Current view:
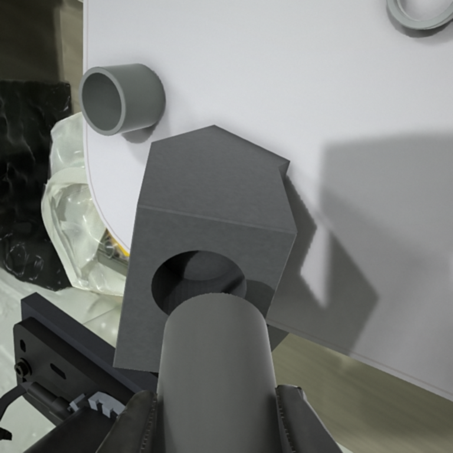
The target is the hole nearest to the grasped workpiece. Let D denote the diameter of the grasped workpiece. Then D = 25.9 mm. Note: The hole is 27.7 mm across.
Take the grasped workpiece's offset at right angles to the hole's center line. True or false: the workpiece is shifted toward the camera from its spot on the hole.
True
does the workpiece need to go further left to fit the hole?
yes
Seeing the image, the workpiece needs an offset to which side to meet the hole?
The left
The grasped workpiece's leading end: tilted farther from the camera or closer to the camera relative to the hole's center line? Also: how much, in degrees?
farther, 4 deg
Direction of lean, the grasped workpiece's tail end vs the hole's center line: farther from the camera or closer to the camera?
closer
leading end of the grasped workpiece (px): (215, 333)
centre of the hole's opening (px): (199, 289)
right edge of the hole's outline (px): (246, 288)
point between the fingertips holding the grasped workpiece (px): (217, 410)
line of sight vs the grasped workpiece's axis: 41 deg
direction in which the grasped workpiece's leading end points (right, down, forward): [-0.03, -0.47, 0.88]
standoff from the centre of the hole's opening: 20.6 mm
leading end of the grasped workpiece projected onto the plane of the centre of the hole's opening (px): (214, 281)
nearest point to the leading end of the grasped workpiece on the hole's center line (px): (198, 341)
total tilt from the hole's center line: 4 deg
